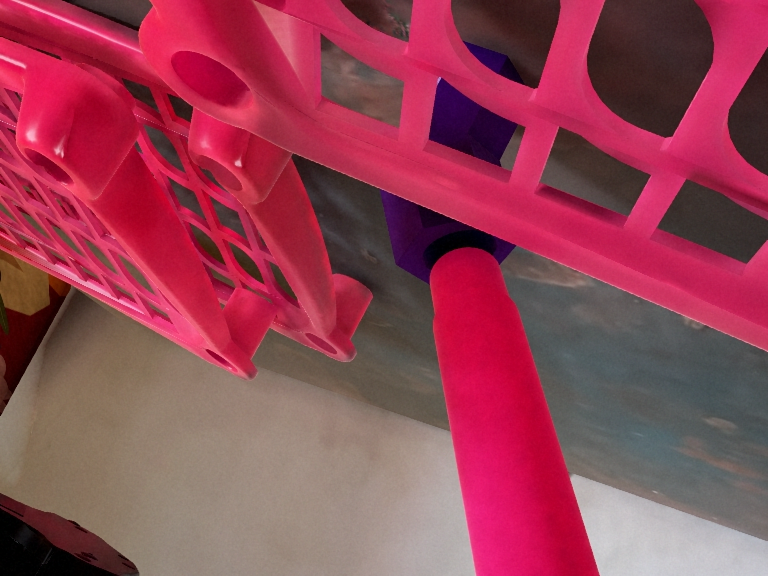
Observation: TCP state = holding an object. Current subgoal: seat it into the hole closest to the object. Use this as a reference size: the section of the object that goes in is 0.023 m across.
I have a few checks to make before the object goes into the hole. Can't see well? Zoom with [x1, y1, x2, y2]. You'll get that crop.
[300, 80, 710, 490]
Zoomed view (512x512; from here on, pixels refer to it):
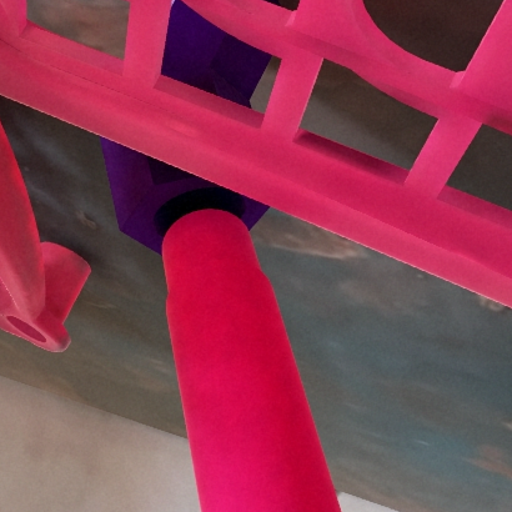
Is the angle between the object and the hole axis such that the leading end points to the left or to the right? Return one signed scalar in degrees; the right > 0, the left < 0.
0
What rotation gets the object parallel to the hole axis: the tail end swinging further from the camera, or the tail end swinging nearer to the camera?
further
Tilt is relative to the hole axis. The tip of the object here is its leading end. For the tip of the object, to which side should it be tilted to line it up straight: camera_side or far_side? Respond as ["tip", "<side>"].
["tip", "camera_side"]
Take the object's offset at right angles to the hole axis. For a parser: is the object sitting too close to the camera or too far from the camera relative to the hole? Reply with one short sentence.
It is too far from the camera.
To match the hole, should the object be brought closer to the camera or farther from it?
Closer
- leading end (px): x=205, y=244
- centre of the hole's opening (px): x=199, y=215
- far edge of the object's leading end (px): x=214, y=279
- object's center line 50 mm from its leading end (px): x=236, y=374
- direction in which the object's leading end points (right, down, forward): [-0.06, -0.58, 0.82]
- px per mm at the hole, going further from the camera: 2.1
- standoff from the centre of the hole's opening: 0.72 cm
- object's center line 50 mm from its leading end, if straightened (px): x=252, y=425
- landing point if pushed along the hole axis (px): x=199, y=221
